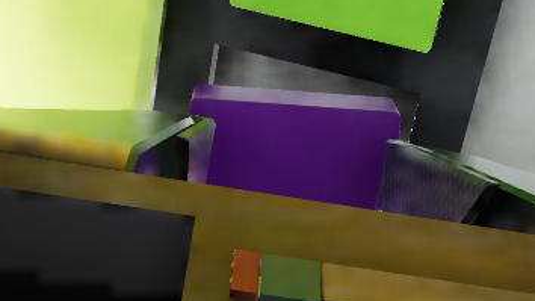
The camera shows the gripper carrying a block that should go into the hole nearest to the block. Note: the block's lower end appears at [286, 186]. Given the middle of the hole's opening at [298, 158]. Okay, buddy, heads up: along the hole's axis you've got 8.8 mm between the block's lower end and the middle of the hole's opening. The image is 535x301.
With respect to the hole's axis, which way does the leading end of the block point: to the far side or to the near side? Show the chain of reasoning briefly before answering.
If it were straight, the block would be seen about 32° from end-on
It's seen about 15° from end-on
Its tail end leans 32 - 15 = 17° to the near side, so its leading end points to the far side
So: Far side
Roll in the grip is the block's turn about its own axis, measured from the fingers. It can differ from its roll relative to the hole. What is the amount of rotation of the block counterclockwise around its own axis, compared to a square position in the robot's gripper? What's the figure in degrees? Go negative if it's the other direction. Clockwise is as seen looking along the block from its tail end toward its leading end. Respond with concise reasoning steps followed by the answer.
Across its leading end, its midline runs from [188, 179] to [384, 192]
Square in the fingers, that would run from [189, 171] to [383, 201]
So it's rolled about 5° counterclockwise
So: 5
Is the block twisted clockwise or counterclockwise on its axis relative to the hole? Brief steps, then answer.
Across its leading end, its midline runs from [188, 179] to [384, 192]
Matched to the hole, that would run from [190, 168] to [382, 203]
So it's rolled about 7° counterclockwise
So: Counterclockwise
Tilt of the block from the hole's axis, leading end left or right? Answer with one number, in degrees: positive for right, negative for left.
-6
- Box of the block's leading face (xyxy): [182, 82, 393, 285]
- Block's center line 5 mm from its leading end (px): [287, 195]
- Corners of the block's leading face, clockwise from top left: [194, 82], [393, 97], [375, 285], [182, 272]
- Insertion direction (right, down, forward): [0.18, -0.47, 0.87]
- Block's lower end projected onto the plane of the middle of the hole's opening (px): [298, 156]
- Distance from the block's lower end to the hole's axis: 0.4 mm
